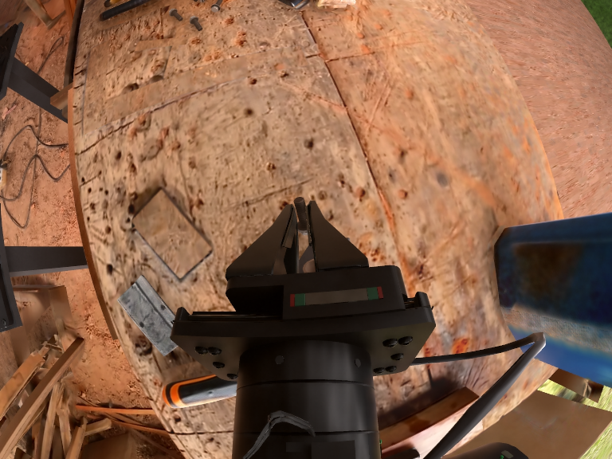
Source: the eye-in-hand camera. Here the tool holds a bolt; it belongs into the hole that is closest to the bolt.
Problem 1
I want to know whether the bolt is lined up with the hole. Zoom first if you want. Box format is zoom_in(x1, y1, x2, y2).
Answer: zoom_in(240, 150, 370, 280)
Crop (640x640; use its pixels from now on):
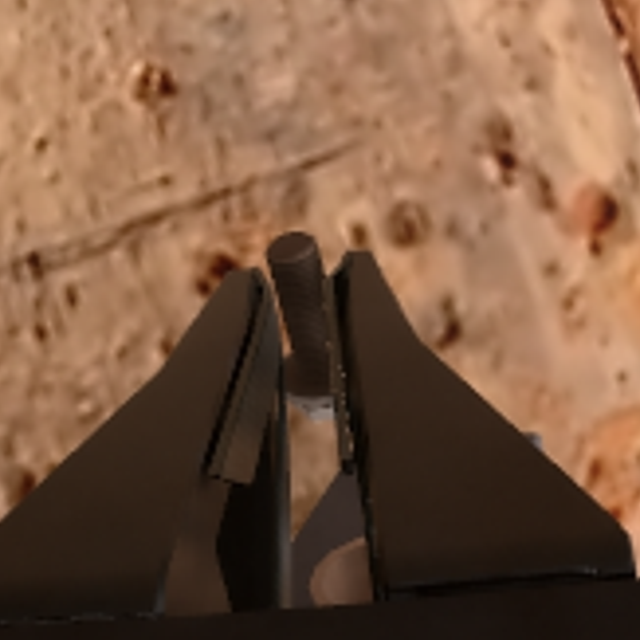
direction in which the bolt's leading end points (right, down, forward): [0.20, 0.76, 0.61]
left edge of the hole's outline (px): [321, 588]
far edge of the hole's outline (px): [367, 543]
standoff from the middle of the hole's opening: 31 mm
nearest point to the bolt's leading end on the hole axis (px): [331, 403]
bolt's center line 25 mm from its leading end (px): [292, 252]

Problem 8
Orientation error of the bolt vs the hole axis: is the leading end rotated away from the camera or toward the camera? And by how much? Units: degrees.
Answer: away, 8 degrees

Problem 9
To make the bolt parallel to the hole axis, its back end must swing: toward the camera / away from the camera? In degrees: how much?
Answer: away, 8 degrees

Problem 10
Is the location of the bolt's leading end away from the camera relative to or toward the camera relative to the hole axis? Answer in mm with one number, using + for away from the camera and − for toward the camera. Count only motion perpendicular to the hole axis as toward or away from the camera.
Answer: 1

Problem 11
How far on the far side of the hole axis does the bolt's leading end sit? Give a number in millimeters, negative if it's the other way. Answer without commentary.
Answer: 1
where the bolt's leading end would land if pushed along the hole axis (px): [374, 573]
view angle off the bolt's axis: 52 degrees
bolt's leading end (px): [331, 401]
